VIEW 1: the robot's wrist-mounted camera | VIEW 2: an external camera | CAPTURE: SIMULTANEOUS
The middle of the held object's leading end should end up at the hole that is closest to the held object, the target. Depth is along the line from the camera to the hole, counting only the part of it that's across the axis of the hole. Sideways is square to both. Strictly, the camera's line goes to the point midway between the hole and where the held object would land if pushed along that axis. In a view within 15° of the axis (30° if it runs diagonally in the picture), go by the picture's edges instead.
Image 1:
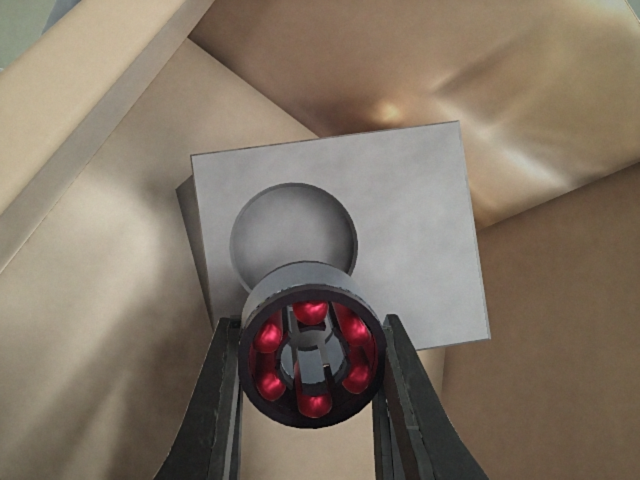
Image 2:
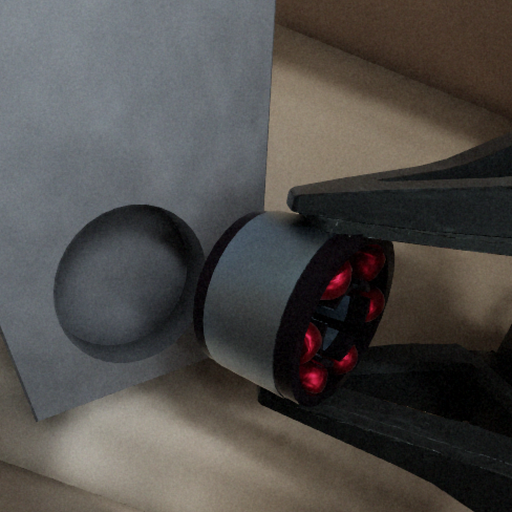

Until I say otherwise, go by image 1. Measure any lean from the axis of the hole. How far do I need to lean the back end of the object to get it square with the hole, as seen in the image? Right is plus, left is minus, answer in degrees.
-3°
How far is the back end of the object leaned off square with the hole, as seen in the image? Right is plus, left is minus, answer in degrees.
3°
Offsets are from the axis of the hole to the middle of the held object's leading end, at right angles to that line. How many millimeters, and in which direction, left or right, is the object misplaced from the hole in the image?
3 mm, right
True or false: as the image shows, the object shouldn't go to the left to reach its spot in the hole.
False
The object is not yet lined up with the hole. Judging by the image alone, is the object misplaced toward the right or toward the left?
Toward the right
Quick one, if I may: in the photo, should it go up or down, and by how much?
Up, 21 mm
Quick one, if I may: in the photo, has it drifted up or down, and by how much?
Down, 21 mm
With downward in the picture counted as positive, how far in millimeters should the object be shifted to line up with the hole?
-21 mm
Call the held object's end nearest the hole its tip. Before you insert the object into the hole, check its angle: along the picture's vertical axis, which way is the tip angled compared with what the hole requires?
Up
